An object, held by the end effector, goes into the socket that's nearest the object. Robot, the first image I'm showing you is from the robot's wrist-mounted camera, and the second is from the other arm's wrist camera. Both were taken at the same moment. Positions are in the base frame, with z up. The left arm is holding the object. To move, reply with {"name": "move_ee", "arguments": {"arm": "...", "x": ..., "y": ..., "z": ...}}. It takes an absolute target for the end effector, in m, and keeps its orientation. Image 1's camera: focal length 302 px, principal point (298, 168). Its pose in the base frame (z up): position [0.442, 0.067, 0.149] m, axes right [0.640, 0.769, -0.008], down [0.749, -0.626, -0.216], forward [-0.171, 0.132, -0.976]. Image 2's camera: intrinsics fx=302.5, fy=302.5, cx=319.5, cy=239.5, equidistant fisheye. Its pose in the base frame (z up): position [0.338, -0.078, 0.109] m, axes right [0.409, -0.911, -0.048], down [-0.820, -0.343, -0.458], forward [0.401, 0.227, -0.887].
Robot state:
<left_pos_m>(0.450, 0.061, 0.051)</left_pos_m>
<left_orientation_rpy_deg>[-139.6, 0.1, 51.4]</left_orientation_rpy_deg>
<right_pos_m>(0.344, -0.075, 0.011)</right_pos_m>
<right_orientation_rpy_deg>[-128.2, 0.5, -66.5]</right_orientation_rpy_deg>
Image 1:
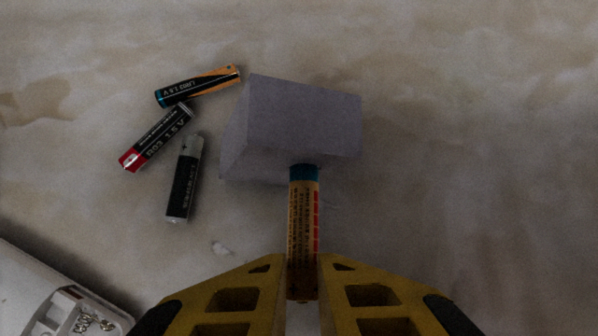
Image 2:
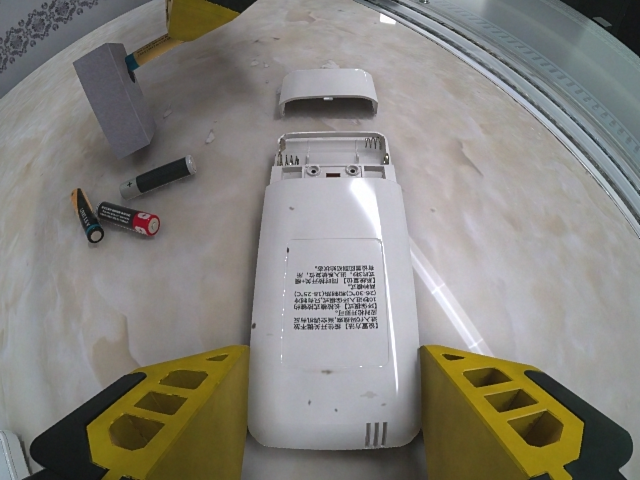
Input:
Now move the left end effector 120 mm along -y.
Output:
{"name": "move_ee", "arguments": {"arm": "left", "x": 0.450, "y": -0.059, "z": 0.051}}
